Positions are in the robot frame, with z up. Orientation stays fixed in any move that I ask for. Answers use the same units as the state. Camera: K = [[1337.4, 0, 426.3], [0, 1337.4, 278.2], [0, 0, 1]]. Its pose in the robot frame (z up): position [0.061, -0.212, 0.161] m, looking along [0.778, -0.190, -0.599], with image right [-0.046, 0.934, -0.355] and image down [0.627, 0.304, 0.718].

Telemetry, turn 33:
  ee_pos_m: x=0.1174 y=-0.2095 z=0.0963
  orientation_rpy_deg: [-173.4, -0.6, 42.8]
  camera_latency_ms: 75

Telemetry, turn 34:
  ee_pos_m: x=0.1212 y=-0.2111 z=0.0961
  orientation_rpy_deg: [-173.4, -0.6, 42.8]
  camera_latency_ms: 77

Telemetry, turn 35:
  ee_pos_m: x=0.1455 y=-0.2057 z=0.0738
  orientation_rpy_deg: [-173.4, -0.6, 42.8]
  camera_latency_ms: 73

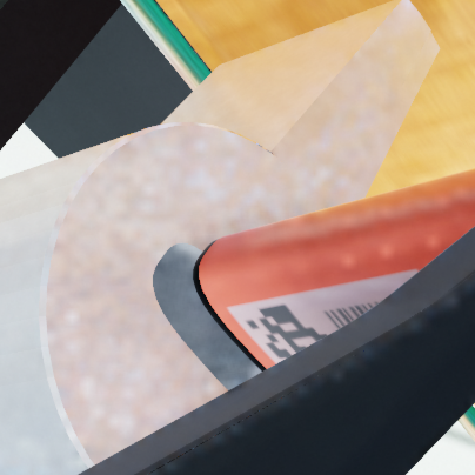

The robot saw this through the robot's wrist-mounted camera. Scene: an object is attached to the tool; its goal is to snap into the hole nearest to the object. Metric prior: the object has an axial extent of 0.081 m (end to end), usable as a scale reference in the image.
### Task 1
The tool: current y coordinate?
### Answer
-0.2057 m
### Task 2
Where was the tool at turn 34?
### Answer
x=0.1212 y=-0.2111 z=0.0961
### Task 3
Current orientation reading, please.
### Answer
[-173.4, -0.6, 42.8]
